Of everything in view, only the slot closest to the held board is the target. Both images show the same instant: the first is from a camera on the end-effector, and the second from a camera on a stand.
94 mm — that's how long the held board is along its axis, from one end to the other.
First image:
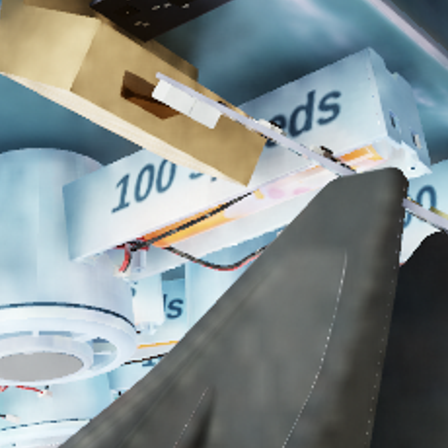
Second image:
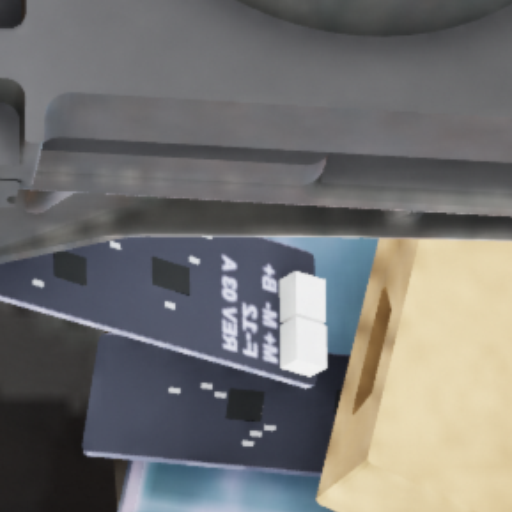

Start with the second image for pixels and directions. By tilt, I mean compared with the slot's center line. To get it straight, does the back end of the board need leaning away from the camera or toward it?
Away from the camera

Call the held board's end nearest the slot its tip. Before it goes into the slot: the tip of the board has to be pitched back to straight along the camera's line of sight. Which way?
Toward the lens

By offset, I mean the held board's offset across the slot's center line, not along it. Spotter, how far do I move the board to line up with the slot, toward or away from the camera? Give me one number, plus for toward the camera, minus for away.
+2 mm

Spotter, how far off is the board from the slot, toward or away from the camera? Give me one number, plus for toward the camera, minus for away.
-2 mm

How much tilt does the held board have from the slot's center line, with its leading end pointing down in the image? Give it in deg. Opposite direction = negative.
-6.8
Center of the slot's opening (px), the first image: (153, 100)
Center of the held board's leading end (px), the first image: (188, 102)
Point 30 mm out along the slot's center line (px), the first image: (263, 129)
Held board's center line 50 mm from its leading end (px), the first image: (330, 179)
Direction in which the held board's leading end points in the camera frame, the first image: [-0.49, -0.20, 0.85]
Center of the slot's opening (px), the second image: (375, 345)
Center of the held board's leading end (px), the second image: (321, 316)
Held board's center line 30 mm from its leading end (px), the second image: (138, 261)
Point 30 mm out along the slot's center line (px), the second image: (180, 254)
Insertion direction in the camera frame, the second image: [0.87, 0.39, 0.28]
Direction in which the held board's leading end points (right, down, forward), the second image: [0.81, 0.22, 0.54]
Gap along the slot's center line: 8 mm
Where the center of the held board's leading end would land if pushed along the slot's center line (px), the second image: (372, 340)
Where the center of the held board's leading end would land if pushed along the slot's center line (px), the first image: (162, 95)

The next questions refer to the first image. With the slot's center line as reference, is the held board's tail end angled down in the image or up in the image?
Down

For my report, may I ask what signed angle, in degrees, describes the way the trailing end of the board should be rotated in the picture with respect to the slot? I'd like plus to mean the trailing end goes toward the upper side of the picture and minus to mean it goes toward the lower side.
+6.9°
